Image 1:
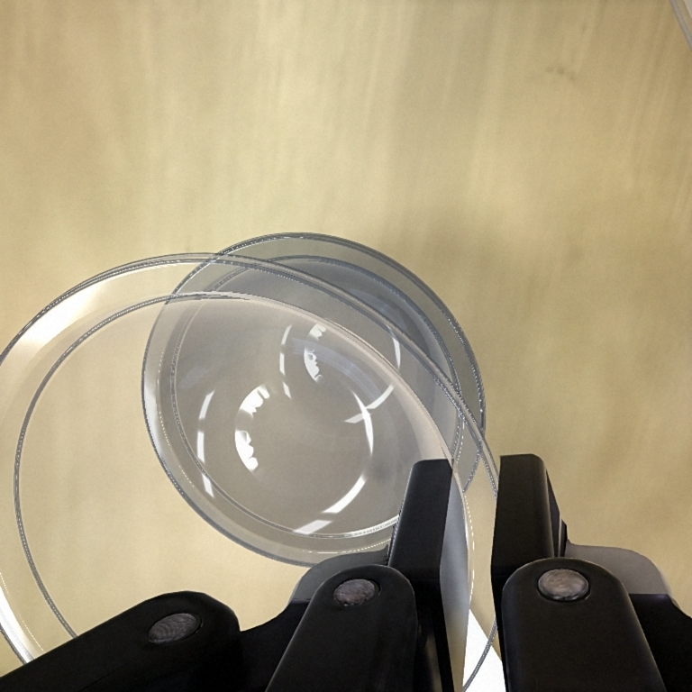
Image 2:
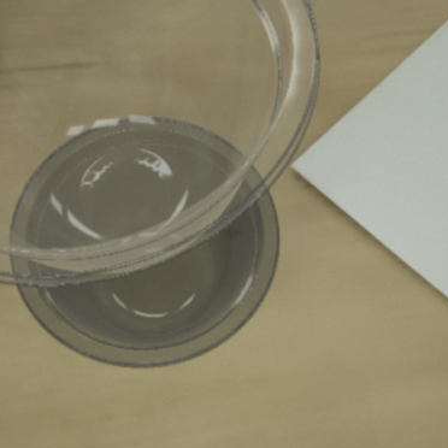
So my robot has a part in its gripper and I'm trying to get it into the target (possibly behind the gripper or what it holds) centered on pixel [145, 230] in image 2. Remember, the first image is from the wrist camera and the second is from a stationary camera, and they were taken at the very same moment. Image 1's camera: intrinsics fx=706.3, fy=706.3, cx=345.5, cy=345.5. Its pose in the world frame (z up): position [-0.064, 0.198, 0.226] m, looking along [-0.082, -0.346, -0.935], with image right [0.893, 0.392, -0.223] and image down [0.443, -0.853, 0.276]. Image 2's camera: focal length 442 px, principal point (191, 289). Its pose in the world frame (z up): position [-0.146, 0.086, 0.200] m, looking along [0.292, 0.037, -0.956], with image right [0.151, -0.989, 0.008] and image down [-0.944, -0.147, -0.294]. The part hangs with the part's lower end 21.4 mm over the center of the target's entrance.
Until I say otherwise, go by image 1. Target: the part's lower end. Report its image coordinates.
(295, 437)
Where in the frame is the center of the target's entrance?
(302, 413)
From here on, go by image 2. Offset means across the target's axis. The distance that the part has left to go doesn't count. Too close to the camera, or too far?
Too far.
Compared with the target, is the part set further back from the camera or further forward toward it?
Further back
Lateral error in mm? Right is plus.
-3 mm
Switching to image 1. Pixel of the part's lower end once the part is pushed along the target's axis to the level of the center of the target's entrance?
(318, 405)
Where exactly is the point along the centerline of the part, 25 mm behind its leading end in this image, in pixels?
(264, 478)
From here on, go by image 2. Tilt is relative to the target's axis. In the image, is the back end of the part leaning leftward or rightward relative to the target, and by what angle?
Leftward, 3.9°
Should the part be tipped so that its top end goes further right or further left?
right
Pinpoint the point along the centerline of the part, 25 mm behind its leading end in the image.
(107, 141)
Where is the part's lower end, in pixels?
(127, 191)
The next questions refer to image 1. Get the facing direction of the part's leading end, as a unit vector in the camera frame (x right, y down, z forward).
[0.19, -0.21, 0.96]
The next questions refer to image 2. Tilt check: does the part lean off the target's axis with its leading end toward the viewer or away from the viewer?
Toward
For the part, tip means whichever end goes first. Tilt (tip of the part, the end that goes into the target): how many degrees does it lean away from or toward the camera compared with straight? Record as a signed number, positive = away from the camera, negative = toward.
-2.0°
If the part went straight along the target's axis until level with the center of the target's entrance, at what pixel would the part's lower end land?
(135, 221)
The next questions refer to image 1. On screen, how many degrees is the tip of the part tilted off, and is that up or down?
3.9°, down
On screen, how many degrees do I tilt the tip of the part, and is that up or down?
3.9°, up
